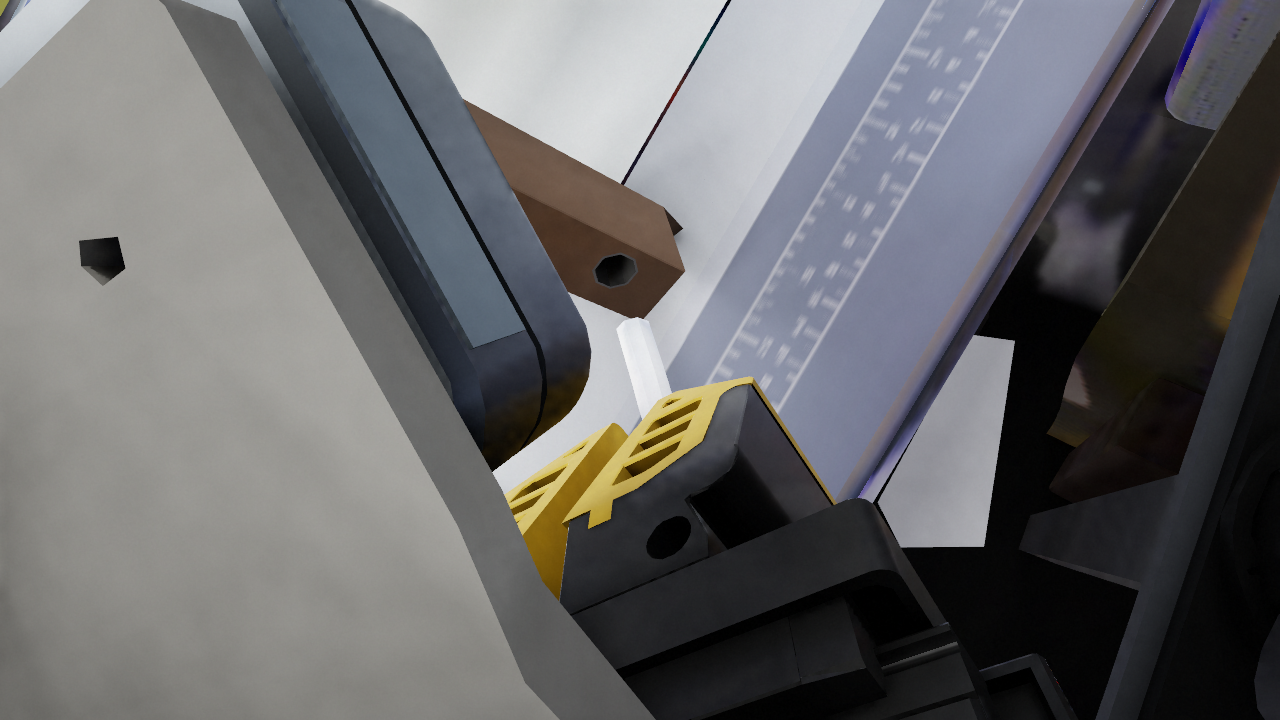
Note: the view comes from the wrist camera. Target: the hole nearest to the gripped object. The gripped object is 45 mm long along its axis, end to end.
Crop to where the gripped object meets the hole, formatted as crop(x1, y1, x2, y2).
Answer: crop(480, 200, 760, 480)
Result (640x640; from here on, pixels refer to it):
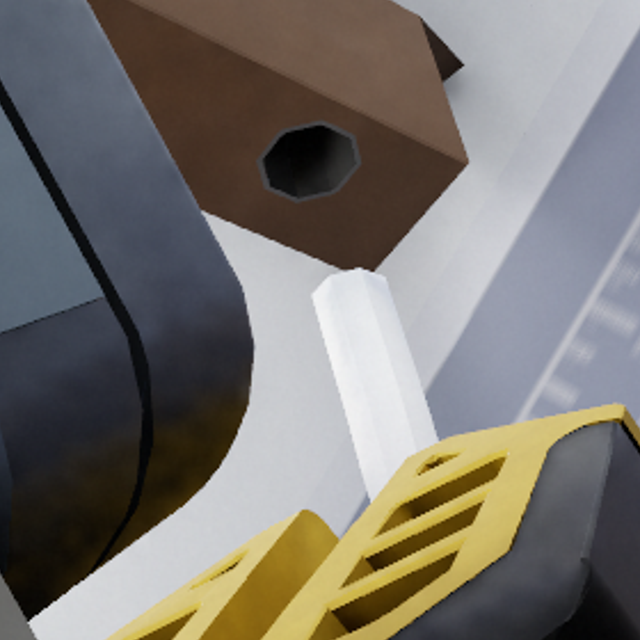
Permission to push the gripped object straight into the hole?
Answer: No. Tilt the gripped object's back end 6° toward the viewer, pivoting on its leading end. Shift the gripped object 1.1 mm to the left and 5.2 mm away from the viewer. Then slide it straight in.
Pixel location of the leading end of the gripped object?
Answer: [350, 294]
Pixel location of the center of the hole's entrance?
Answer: [309, 162]
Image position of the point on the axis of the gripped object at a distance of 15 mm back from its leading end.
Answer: [380, 407]
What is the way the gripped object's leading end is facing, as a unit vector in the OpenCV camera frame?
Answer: [-0.20, -0.78, 0.60]
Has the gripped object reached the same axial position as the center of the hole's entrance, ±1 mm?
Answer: No
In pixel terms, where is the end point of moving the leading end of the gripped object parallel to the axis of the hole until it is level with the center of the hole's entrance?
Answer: [310, 126]
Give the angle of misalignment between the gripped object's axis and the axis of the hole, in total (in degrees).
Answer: 6°
